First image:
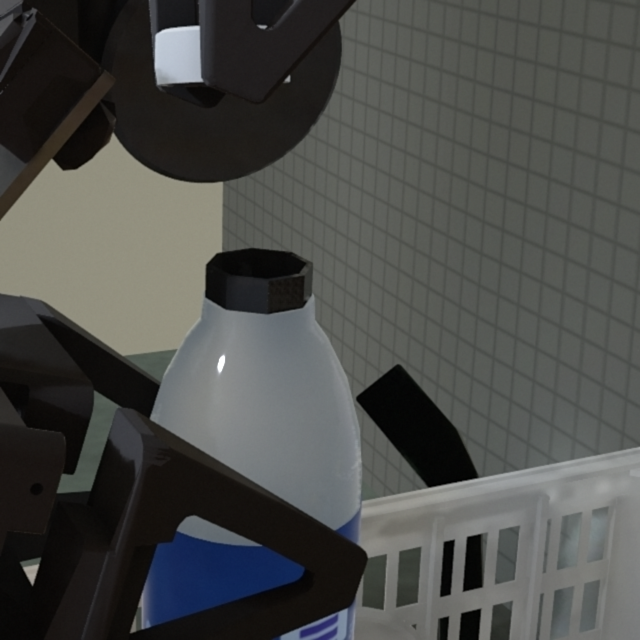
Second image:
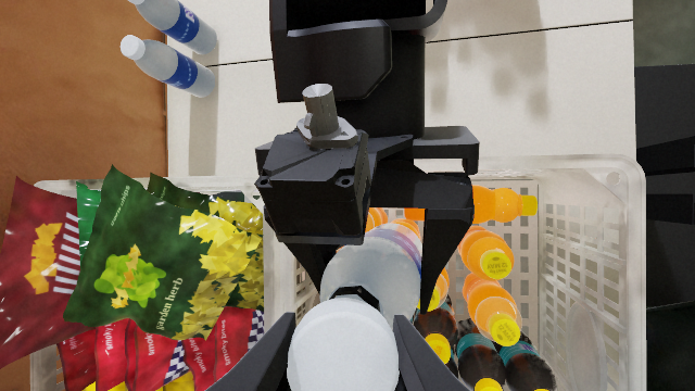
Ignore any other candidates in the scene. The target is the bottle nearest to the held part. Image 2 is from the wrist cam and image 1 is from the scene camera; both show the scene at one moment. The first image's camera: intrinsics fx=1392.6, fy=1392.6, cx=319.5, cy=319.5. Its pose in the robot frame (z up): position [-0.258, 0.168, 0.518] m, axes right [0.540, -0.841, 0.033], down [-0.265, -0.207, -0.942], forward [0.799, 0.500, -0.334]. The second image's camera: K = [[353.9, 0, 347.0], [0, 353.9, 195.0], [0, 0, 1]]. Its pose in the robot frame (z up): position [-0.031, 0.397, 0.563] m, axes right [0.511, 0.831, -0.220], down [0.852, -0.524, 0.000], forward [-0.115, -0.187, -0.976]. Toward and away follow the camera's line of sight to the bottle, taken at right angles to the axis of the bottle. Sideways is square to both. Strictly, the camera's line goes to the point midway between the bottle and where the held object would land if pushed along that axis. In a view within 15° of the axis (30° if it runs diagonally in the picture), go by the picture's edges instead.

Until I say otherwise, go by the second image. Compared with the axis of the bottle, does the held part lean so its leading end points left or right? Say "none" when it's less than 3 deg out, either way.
Left
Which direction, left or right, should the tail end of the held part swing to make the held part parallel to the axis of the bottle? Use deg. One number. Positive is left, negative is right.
+12
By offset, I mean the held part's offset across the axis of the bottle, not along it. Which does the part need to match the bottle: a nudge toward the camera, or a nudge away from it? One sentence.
It needs a nudge away from the camera.
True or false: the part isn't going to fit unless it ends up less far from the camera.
False
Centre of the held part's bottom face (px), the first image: (223, 83)
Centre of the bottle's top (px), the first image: (259, 263)
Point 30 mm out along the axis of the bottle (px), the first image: (261, 135)
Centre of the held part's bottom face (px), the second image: (343, 347)
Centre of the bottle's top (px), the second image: (349, 319)
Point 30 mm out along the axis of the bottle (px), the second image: (330, 351)
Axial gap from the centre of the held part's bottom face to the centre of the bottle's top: 40.7 mm
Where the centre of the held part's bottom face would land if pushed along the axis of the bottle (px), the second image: (366, 305)
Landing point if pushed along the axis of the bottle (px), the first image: (222, 257)
